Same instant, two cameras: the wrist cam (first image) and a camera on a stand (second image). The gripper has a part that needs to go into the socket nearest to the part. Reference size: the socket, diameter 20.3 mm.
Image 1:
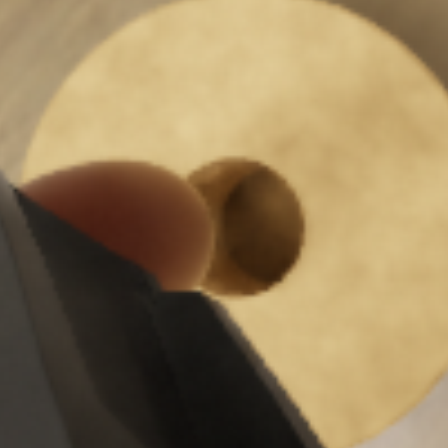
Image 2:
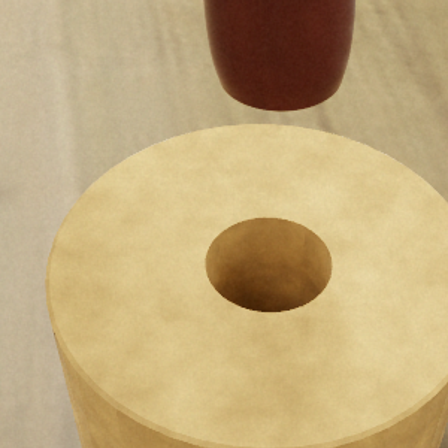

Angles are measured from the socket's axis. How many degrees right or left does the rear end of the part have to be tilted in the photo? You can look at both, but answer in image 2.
3° right.
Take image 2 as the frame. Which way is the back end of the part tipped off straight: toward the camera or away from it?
The back end is tipped away from the camera.
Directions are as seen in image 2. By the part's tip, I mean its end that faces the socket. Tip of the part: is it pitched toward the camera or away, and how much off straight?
Toward, 5°
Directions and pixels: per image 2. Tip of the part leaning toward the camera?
Yes
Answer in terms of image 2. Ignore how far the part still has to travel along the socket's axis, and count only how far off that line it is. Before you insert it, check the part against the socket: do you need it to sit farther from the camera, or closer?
Closer
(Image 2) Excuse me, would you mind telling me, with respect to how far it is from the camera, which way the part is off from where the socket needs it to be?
Too far from the camera
